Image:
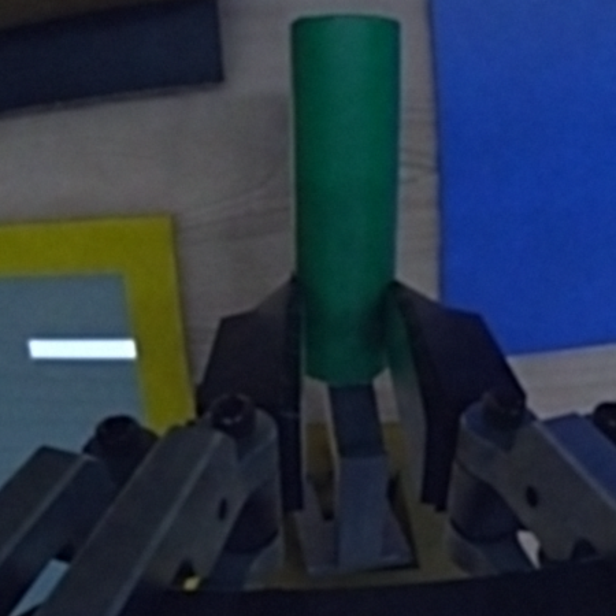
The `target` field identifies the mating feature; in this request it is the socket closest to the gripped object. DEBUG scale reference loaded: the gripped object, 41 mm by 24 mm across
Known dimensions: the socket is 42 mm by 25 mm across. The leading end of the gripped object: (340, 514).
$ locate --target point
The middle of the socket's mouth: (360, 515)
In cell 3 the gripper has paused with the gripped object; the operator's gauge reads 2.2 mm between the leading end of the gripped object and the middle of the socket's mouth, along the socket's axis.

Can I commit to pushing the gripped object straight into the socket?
Not yet. Tilt the gripped object's tail end 2° away from the camera, pivoting on its leading end. Twist it 10° clockwise, as seen from its tail end. Shift the gripped object 5.1 mm right and 2.5 mm away from the camera. Then push it straight in.
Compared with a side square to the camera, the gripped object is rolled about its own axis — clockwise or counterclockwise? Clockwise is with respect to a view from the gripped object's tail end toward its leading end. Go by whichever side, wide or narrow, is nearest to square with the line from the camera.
Counterclockwise
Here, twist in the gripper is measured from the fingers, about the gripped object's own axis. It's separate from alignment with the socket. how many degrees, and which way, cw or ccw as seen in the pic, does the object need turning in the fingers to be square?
10° cw
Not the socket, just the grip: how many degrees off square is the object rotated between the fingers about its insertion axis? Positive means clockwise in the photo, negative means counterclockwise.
-10°
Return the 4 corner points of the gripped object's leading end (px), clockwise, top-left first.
(281, 472), (366, 462), (410, 562), (306, 578)
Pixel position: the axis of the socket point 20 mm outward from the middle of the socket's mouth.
(363, 452)
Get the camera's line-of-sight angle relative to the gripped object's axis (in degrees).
48
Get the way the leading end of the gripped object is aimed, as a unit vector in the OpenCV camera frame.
[0.00, 0.95, 0.31]
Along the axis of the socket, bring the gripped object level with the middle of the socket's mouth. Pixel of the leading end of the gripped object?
(340, 521)
